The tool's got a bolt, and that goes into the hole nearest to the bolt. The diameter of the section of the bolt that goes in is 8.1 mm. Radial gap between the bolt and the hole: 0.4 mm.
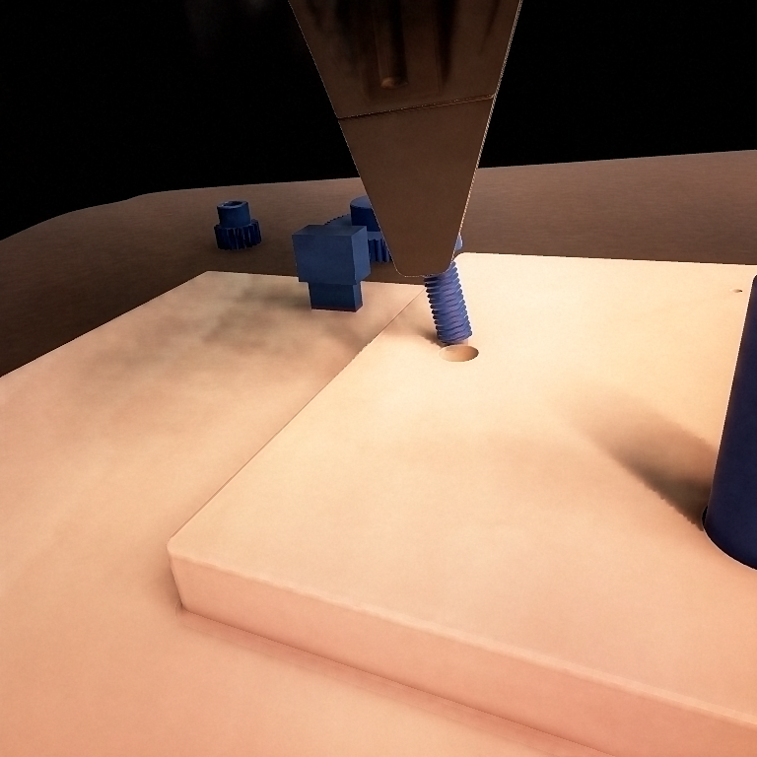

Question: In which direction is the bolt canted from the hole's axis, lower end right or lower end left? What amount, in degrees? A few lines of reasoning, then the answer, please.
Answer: Lower end at [455, 336]
10 mm back along its center line: [445, 296]
If it were straight, that would be at [454, 296]
The difference has a component of 8.7 px left
At about 4.42 px/mm, that's 8.7 / 4.42 = 2.0 mm
Its tail end leans asin(2.0 / 10) = 12° that way, so its lower end points right
Answer: 12° right
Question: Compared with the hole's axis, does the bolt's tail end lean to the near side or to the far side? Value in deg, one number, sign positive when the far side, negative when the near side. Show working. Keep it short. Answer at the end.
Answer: Lower end at [455, 336]
10 mm back along its center line: [445, 296]
If it were straight, that would be at [454, 296]
The difference has a component of 1.2 px to the far side
At about 1.56 px/mm, that's 1.2 / 1.56 = 0.8 mm
Its tail end leans asin(0.8 / 10) = 5° that way, so its lower end points to the near side
Answer: +5
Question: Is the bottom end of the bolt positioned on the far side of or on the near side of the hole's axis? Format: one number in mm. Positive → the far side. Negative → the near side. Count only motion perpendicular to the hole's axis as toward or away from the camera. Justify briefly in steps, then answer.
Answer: Lower end at [455, 336], hole at [458, 352]
Gap along the axis ≈ 1.8 mm
Pushed straight in, it lands at [455, 343]
Its miss has a component of 9.2 px to the far side
Scale that way ≈ 1.84 px/mm
Offset = 9.2 / 1.84 = 5.0 mm
Answer: +5.0
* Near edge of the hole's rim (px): [458, 361]
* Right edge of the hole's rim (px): [478, 352]
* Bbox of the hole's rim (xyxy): [438, 344, 477, 361]
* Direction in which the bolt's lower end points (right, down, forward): [0.27, 0.89, 0.36]
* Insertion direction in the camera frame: [0.08, 0.88, 0.46]
